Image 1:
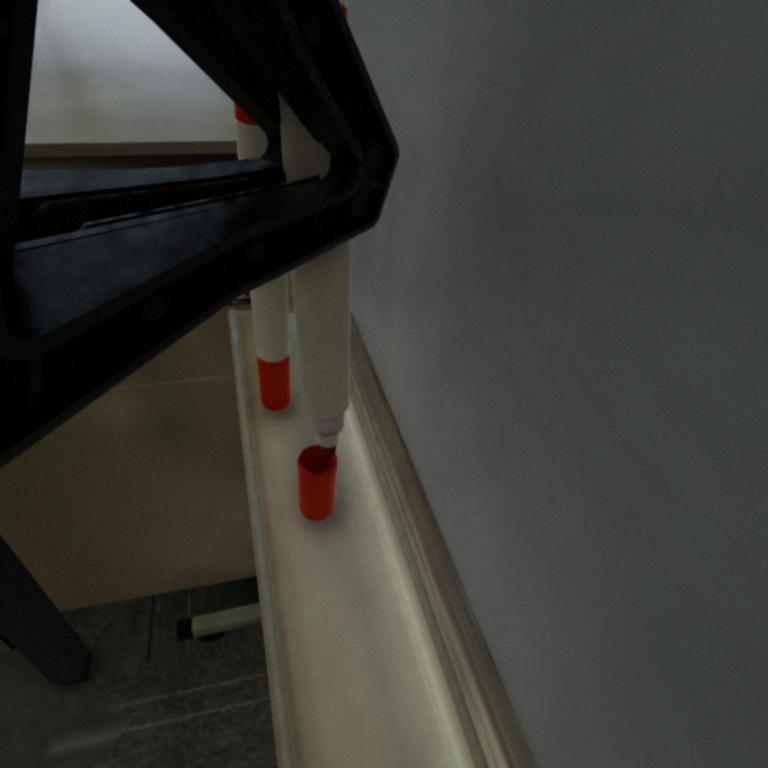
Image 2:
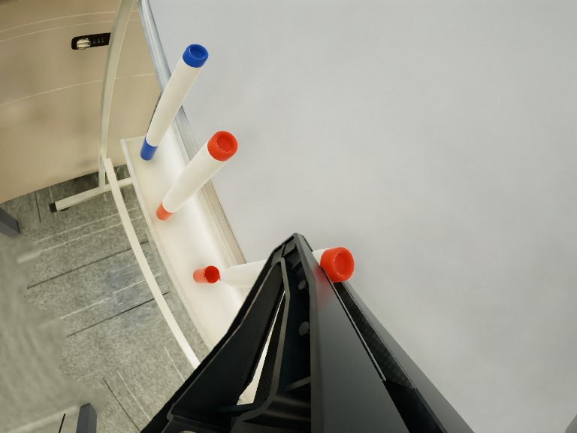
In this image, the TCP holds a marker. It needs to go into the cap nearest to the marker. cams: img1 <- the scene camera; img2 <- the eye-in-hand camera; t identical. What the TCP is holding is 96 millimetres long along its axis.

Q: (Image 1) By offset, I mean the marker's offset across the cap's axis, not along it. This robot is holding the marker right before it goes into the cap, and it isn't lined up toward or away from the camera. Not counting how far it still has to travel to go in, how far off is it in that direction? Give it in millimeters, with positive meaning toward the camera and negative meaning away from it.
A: +3.1 mm
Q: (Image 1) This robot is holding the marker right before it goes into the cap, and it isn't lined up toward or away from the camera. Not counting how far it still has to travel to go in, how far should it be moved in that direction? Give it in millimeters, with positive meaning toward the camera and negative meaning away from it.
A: -3.1 mm
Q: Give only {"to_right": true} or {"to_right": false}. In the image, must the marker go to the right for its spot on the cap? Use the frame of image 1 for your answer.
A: {"to_right": false}
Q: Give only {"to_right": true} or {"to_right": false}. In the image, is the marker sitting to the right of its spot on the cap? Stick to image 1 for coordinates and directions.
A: {"to_right": true}
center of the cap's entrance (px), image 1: [317, 459]
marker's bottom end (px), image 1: [328, 459]
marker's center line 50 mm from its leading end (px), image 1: [322, 293]
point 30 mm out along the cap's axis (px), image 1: [314, 375]
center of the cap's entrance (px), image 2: [211, 274]
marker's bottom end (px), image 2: [220, 278]
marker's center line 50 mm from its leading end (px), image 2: [262, 273]
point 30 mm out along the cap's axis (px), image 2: [233, 271]
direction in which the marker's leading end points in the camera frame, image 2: [-0.58, 0.23, 0.78]
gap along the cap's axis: 0.0037 m
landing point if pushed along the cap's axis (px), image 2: [217, 278]
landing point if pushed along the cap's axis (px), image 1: [328, 468]
